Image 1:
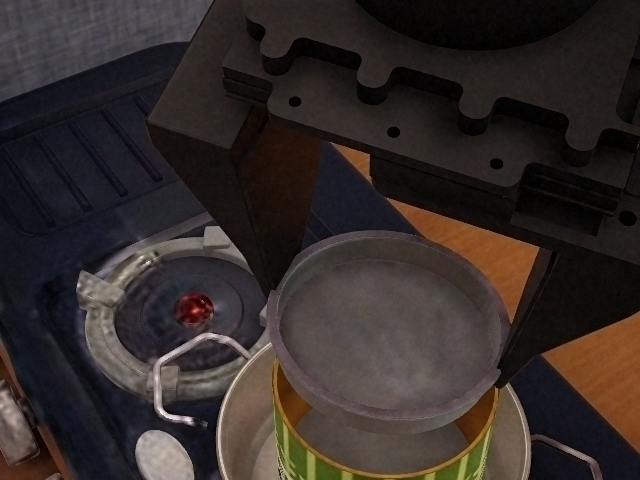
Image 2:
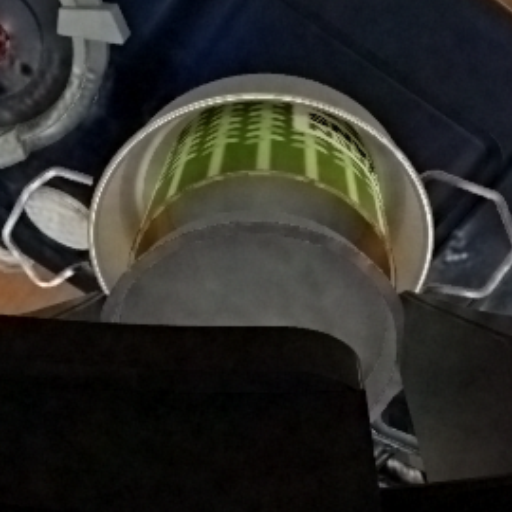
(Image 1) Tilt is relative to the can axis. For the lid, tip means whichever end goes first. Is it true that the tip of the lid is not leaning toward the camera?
No

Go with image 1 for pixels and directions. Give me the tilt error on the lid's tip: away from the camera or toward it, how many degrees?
Toward the camera, 2°

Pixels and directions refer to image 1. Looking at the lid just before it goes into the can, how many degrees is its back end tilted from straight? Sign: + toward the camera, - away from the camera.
-2°

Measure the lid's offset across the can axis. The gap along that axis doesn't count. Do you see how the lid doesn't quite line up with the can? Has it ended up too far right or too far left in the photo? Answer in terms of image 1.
It's ended up too far left.

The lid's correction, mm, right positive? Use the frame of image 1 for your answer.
1.1 mm

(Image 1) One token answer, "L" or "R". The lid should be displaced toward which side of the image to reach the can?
R

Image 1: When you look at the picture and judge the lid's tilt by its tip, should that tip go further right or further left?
The tip should go further right.

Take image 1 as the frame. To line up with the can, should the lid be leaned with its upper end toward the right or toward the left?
Its upper end should be leaned toward the left.

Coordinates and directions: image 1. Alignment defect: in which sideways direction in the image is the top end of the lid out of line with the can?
Right
